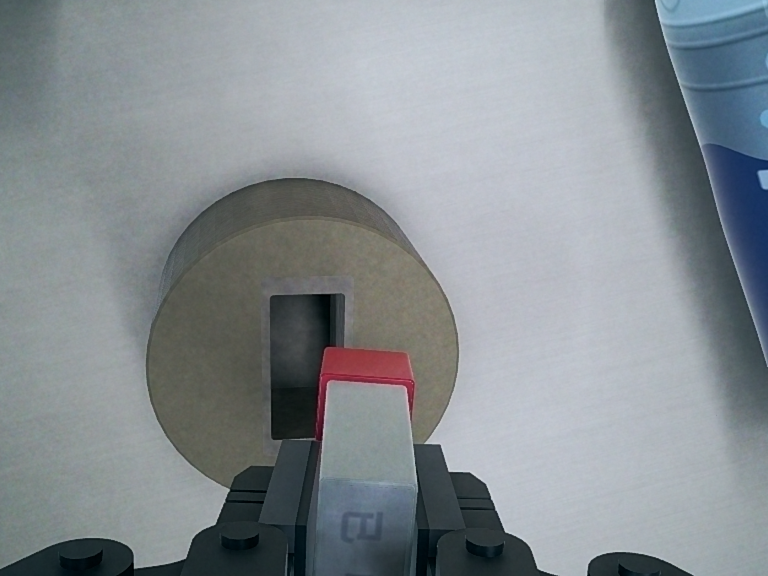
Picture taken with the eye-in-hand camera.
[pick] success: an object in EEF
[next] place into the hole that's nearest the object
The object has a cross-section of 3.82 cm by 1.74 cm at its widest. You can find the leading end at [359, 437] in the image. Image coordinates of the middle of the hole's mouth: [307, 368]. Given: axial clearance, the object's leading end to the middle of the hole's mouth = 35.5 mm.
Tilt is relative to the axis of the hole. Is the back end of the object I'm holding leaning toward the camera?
Yes.

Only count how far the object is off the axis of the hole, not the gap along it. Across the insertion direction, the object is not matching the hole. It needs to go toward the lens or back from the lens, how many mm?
Toward the lens, 2 mm.

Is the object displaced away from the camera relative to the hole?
Yes

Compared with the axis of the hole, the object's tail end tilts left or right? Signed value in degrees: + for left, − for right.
6

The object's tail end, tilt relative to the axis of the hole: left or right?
left

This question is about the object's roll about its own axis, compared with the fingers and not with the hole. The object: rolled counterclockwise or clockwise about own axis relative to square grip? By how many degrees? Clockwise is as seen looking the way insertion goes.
2° clockwise

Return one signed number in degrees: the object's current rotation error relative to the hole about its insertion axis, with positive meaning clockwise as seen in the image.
4

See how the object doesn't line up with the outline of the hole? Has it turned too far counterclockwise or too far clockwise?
clockwise

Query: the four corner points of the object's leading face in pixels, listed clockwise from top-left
[324, 346], [408, 352], [393, 526], [311, 520]

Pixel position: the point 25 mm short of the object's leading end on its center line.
[359, 483]

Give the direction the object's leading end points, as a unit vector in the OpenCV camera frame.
[-0.03, -0.16, 0.99]

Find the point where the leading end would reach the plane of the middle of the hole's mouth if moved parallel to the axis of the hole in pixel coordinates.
[338, 367]

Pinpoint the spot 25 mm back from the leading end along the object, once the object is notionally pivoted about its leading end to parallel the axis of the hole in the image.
[379, 504]

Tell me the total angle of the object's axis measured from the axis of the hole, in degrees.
13

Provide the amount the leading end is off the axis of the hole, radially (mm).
8
